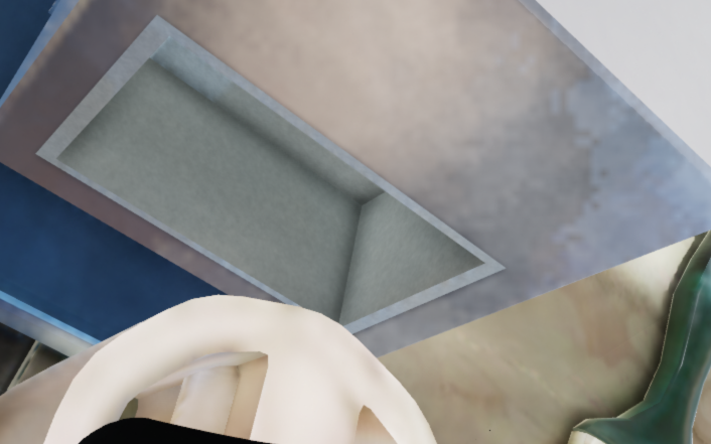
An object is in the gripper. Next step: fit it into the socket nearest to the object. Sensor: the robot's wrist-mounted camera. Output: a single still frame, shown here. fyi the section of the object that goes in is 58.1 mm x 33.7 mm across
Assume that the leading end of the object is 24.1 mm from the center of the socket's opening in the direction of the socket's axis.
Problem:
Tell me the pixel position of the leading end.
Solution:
(256, 345)
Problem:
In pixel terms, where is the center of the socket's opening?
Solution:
(269, 210)
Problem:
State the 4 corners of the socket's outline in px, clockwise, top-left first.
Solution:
(169, 35), (485, 263), (337, 328), (55, 158)
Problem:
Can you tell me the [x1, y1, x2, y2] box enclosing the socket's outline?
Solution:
[55, 35, 485, 328]
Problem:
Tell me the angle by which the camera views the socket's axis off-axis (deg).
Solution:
53°
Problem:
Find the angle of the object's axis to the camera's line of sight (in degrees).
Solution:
67°
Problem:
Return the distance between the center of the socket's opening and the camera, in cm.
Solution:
12.9 cm
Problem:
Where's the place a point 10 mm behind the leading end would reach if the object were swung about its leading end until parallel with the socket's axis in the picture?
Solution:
(239, 409)
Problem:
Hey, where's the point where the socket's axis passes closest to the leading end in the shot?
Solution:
(233, 340)
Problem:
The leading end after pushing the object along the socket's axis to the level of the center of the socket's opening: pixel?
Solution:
(290, 215)
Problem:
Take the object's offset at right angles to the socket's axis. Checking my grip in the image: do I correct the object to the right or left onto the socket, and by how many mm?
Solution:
Left, 3.4 mm
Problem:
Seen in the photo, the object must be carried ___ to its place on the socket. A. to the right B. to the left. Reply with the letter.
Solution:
B
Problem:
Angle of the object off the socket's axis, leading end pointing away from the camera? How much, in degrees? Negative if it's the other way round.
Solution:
-5
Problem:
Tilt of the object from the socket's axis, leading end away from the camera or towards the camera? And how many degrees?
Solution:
towards, 5°
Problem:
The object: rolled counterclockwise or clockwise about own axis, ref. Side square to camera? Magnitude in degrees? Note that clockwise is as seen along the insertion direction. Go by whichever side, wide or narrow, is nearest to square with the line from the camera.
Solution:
clockwise, 29°
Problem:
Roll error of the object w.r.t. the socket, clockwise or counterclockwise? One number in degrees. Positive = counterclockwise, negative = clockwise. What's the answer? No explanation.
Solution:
0
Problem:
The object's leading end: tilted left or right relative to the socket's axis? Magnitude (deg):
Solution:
0°
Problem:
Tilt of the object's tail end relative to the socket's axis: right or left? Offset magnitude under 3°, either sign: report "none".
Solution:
none
